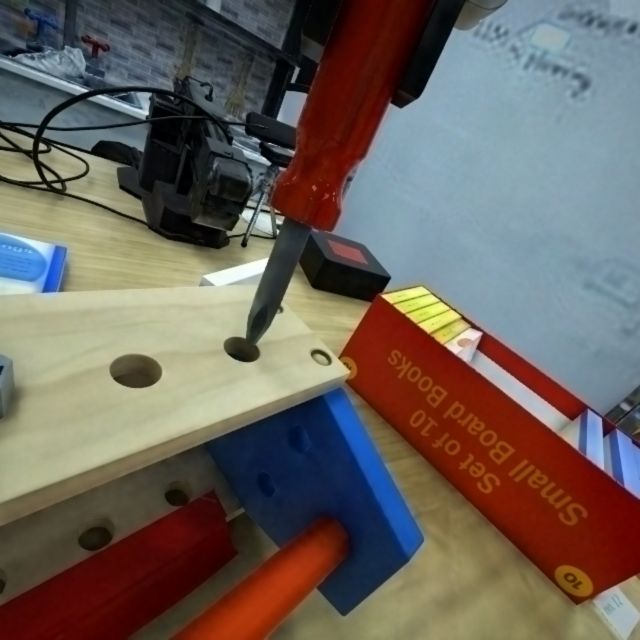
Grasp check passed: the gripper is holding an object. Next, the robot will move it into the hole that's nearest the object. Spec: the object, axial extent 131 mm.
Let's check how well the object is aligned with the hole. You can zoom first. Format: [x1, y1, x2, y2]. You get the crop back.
[160, 260, 280, 380]
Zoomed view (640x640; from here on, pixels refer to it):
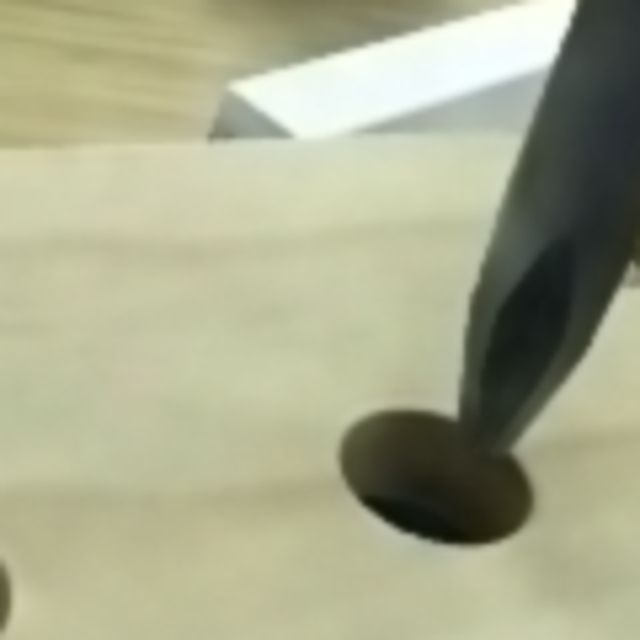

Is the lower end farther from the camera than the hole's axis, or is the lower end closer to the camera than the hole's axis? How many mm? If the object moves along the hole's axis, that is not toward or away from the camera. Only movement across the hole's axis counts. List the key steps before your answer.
Lower end at (481, 444), hole at (437, 474)
Gap along the axis ≈ 3.0 mm
Pushed straight in, it lands at (468, 474)
Its miss has a component of 11.9 px farther from the camera
Scale that way ≈ 8.21 px/mm
Offset = 11.9 / 8.21 = 1.4 mm
Answer: 1.4 mm farther

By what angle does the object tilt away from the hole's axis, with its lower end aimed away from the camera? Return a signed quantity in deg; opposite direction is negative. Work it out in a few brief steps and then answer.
If it were straight, the object would be seen about 54° from end-on
It's seen about 62° from end-on
Its back end leans 62 - 54 = 8° farther from the camera, so its lower end points closer to the camera
Answer: -8

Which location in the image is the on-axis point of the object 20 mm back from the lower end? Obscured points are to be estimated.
(575, 210)

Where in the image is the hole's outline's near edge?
(411, 532)

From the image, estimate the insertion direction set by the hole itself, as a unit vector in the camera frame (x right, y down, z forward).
[-0.42, 0.77, 0.47]

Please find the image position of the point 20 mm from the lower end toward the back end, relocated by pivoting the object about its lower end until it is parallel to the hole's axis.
(576, 231)

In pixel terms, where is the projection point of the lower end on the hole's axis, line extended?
(451, 443)
